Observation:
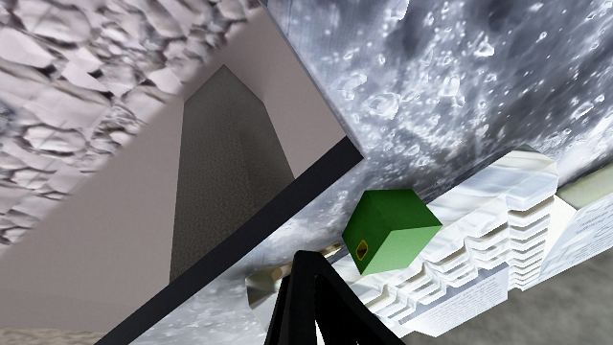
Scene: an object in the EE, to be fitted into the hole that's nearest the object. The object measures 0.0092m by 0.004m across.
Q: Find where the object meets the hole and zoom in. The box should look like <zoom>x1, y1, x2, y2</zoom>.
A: <zoom>290, 200, 390, 300</zoom>
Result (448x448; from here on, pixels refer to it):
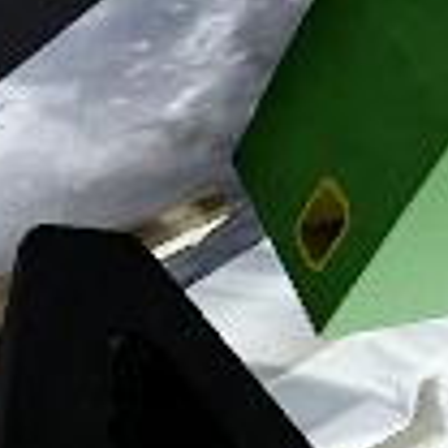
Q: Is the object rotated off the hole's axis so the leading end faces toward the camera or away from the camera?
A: away
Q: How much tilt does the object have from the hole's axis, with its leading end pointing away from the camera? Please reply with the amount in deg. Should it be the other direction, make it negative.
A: 19.8
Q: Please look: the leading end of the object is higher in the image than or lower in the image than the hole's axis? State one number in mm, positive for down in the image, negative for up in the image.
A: -3
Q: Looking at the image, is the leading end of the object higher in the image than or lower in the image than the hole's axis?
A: higher
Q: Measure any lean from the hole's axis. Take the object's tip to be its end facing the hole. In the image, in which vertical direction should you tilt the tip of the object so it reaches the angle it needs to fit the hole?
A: Down
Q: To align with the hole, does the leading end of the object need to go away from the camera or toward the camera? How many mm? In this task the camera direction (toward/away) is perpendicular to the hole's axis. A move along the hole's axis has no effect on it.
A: toward, 6 mm
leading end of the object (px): (204, 214)
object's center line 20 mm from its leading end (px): (98, 261)
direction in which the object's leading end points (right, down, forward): [0.70, -0.07, 0.71]
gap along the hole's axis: 14 mm
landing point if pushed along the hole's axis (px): (293, 203)
